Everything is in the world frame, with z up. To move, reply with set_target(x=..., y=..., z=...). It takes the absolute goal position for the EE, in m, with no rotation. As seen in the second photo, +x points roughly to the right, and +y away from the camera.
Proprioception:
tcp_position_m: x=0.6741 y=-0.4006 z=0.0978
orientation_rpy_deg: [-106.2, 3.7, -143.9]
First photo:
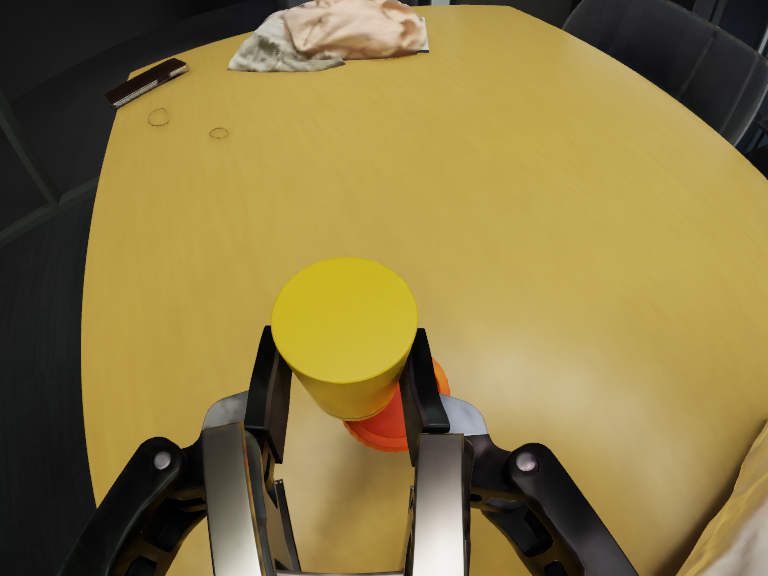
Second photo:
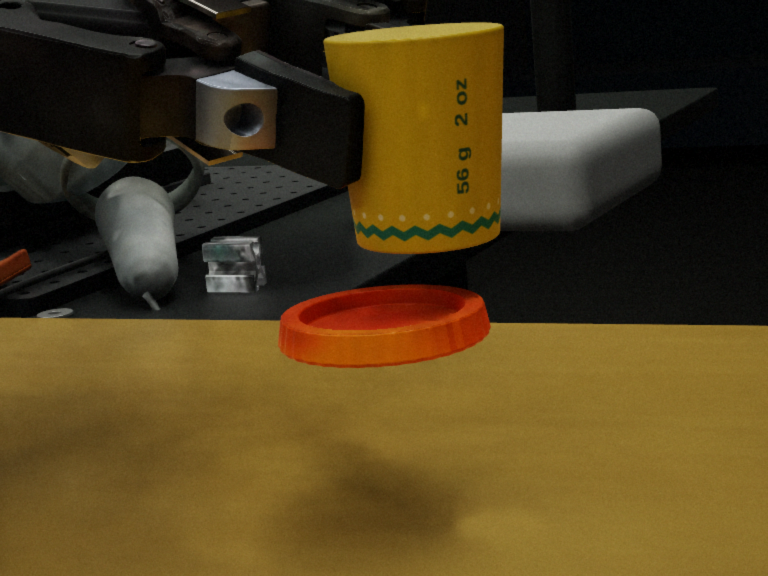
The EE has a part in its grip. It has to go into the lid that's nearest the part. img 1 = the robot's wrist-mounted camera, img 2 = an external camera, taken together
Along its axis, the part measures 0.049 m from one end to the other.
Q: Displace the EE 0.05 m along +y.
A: set_target(x=0.6741, y=-0.3506, z=0.0978)
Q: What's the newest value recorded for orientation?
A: [-106.2, 3.7, -143.9]
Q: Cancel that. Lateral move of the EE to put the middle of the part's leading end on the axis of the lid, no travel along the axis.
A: set_target(x=0.6600, y=-0.4093, z=0.0978)
